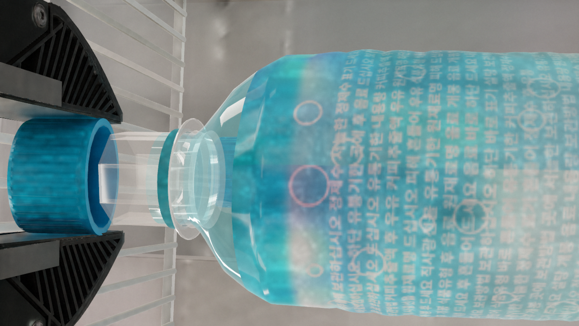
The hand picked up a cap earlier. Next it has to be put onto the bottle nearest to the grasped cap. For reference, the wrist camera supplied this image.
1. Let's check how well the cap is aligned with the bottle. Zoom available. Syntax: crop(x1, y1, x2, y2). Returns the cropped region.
crop(0, 80, 200, 280)
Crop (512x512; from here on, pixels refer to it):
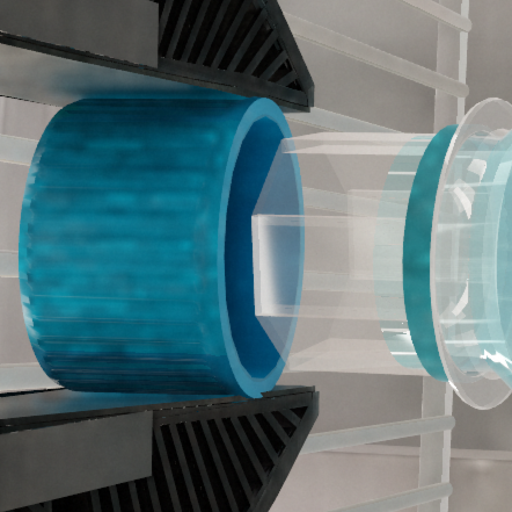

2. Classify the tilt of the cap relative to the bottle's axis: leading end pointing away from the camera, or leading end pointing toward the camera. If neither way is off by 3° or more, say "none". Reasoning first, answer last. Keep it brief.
Leading end at (266, 248)
20 mm back along its center line: (76, 245)
If it were straight, that would be at (93, 243)
The difference has a component of 20.7 px toward the camera
At about 5.38 px/mm, that's 20.7 / 5.38 = 3.8 mm
Its tail end leans asin(3.8 / 20) = 11° that way, so its leading end points away from the camera
Answer: away

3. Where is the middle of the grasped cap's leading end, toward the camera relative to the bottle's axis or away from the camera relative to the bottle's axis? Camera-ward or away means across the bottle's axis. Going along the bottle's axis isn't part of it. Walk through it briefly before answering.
Leading end at (266, 248), bottle at (306, 248)
Gap along the axis ≈ 2.8 mm
Pushed straight on, it lands at (291, 248)
Its miss has a component of 15.0 px toward the camera
Scale that way ≈ 4.23 px/mm
Offset = 15.0 / 4.23 = 3.5 mm
Answer: toward
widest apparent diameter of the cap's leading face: 302 px
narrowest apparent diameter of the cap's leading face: 85 px
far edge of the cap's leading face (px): (305, 249)
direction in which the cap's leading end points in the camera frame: [1.00, 0.01, 0.00]
